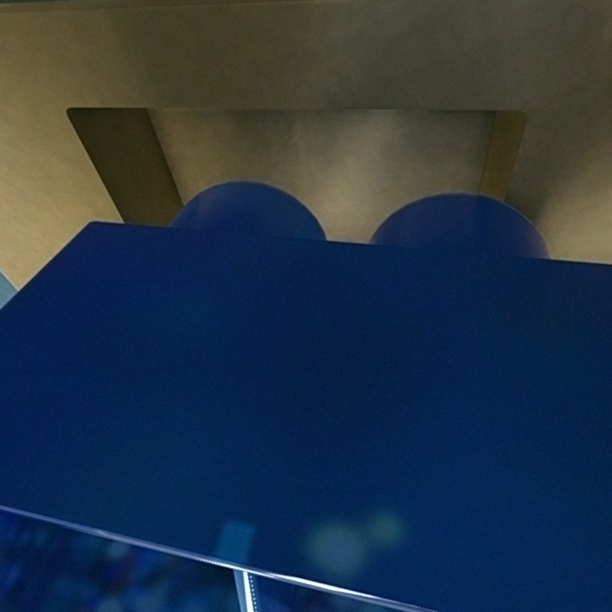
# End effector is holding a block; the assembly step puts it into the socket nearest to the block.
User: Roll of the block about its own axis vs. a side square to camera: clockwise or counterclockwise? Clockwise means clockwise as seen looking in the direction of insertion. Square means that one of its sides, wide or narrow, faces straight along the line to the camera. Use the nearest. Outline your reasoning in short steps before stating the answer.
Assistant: Across its leading end, its midline runs from [198, 309] to [520, 348]
Square to the camera, that would run from [196, 293] to [513, 365]
So it's rolled about 8° counterclockwise
So: Counterclockwise
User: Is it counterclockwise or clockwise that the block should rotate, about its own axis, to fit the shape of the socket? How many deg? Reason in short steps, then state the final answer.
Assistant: Across its leading end, its midline runs from [198, 309] to [520, 348]
Matched to the socket, that would run from [198, 309] to [520, 348]
So it's rolled about 0°
So: 0 degrees
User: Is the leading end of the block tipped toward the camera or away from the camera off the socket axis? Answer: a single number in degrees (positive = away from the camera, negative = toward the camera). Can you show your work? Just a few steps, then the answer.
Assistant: If it were straight, the block would be seen about 60° from end-on
It's seen about 41° from end-on
Its back end leans 60 - 41 = 19° toward the camera, so its leading end points away from the camera
So: 19
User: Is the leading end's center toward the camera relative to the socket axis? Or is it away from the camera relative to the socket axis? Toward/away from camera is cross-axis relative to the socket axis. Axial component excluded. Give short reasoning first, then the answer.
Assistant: Leading end at [347, 327], socket at [296, 254]
Gap along the axis ≈ 11.6 mm
Pushed straight in, it lands at [354, 275]
Its miss has a component of 10.8 px away from the camera
Scale that way ≈ 3.06 px/mm
Offset = 10.8 / 3.06 = 3.5 mm
So: Away
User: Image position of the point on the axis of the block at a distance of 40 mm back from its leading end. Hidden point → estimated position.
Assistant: [302, 541]
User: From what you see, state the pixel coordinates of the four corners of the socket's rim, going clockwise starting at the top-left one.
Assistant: [62, 107], [530, 110], [458, 356], [179, 325]
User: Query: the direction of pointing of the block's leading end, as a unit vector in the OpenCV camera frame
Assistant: [0.26, -0.56, 0.79]
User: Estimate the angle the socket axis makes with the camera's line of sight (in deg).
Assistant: 54 degrees
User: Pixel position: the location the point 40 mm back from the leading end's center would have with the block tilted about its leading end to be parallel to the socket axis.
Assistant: [314, 578]
